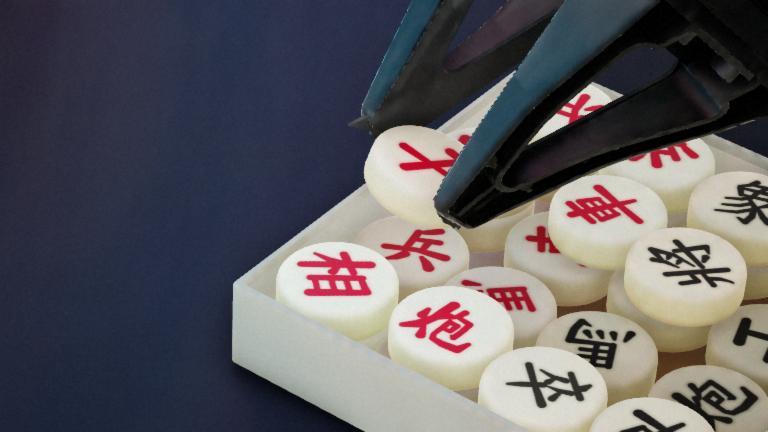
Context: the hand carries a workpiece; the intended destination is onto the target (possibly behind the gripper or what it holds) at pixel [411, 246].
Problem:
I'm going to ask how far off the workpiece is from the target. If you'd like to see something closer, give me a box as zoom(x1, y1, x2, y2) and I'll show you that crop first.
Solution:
zoom(290, 90, 540, 340)
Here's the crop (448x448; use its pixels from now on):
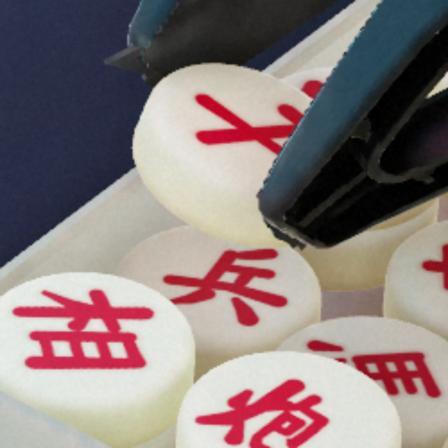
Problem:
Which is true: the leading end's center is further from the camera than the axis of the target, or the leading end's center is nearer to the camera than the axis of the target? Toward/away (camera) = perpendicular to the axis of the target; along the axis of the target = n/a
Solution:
nearer
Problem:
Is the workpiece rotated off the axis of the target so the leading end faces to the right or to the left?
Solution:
left
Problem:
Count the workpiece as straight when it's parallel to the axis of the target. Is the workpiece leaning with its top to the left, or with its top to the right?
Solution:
Top to the right
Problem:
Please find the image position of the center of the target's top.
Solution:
(216,280)
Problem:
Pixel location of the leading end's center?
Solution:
(230,182)
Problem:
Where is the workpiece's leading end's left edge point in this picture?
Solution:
(128,151)
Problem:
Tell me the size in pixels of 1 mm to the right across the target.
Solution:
8.0
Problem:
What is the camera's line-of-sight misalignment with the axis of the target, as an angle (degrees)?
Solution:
53
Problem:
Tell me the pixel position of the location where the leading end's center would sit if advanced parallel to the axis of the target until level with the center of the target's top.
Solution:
(223,293)
